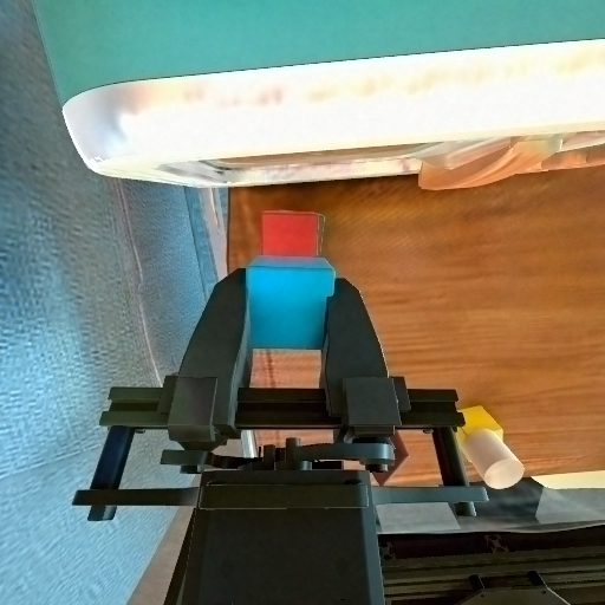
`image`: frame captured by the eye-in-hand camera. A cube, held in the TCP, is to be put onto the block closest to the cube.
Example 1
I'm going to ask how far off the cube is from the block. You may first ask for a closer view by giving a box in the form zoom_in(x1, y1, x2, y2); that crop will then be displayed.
zoom_in(180, 190, 380, 390)
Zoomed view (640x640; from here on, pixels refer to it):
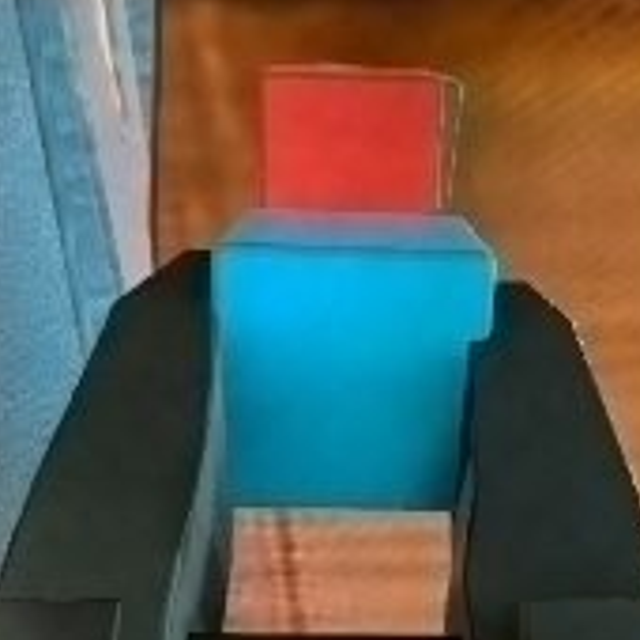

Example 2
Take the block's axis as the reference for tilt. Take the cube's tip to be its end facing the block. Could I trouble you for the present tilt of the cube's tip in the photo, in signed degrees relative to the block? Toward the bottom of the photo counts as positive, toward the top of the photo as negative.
+3.2°

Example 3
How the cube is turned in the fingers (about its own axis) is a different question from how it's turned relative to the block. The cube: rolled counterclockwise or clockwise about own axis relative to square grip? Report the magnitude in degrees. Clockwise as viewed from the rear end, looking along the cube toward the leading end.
0.6° clockwise
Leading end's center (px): [351, 320]
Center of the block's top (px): [349, 261]
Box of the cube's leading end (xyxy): [242, 207, 466, 425]
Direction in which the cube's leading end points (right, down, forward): [-0.04, -0.28, 0.96]
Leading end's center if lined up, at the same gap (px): [348, 319]
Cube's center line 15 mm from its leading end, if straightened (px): [351, 357]
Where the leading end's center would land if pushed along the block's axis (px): [352, 262]
